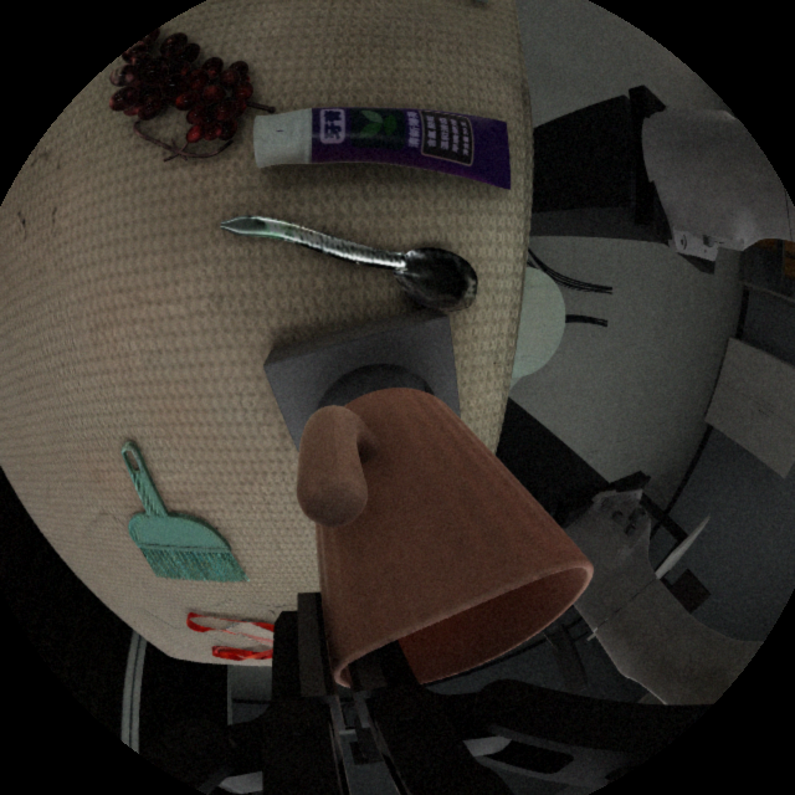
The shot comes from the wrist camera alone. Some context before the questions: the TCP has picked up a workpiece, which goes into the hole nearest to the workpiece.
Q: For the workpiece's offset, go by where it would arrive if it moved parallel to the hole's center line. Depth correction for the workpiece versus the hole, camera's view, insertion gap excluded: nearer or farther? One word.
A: farther

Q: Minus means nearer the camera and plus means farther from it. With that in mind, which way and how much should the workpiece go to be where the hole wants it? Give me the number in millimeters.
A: +4.7 mm
